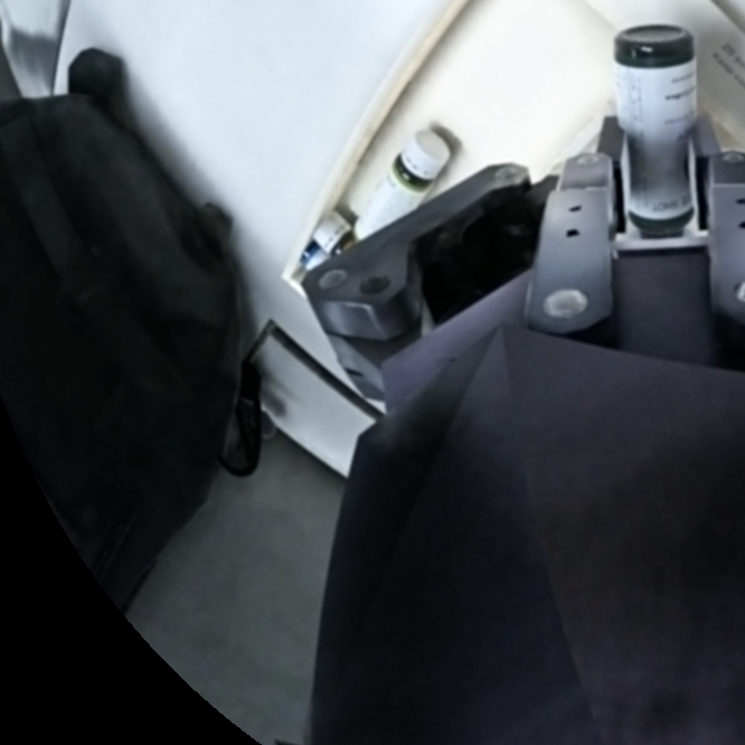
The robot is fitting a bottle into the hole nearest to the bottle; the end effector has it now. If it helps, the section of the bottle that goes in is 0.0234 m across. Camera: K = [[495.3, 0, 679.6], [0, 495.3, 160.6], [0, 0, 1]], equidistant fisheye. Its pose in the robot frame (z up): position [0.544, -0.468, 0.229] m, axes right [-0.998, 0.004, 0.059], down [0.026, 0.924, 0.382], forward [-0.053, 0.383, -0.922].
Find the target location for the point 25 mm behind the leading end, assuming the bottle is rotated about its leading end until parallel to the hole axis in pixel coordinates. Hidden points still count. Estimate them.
(659, 165)

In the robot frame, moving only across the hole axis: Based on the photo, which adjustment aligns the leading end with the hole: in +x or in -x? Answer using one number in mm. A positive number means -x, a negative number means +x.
0

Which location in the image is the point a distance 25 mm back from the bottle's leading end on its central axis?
(659, 169)

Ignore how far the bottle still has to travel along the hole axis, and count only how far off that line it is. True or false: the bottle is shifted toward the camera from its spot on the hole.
False

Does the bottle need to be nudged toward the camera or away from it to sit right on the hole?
Toward it

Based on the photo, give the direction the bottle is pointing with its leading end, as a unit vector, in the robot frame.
[-0.02, 0.99, -0.12]

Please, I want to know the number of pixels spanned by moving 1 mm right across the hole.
2.9

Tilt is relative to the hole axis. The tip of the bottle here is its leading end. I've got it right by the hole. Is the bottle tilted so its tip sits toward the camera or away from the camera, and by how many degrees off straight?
Tip away from the camera, 7°

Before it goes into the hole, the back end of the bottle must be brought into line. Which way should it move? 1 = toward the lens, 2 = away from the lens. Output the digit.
2

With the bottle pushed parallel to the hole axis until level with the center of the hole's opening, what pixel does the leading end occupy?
(662, 237)

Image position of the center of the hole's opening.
(661, 240)

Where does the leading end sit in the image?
(661, 231)

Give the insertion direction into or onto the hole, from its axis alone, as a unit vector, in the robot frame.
[-0.01, 1.00, 0.00]

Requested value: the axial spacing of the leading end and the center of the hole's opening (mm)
3

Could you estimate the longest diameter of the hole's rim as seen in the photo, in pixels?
69

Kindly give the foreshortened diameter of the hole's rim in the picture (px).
36

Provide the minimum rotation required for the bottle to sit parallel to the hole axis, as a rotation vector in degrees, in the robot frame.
[7, 0, 0]

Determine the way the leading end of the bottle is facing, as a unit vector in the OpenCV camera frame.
[0.02, 0.87, 0.49]
